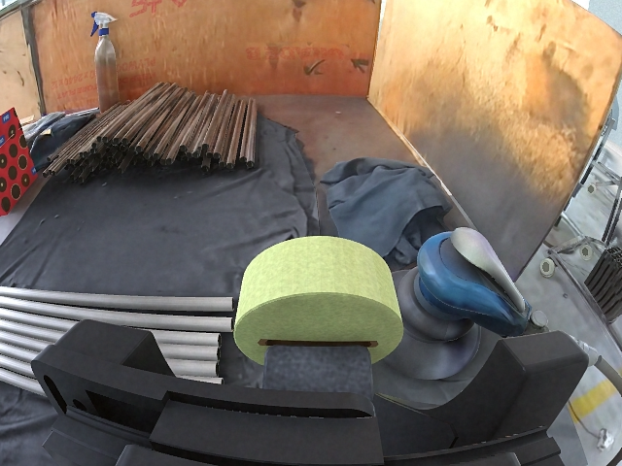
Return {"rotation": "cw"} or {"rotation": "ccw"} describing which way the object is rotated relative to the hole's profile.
{"rotation": "ccw"}
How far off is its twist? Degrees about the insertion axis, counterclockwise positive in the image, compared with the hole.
+2.5
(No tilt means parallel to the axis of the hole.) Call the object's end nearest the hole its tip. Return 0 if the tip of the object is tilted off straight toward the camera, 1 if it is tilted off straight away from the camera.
0
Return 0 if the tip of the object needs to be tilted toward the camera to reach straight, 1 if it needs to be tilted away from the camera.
1
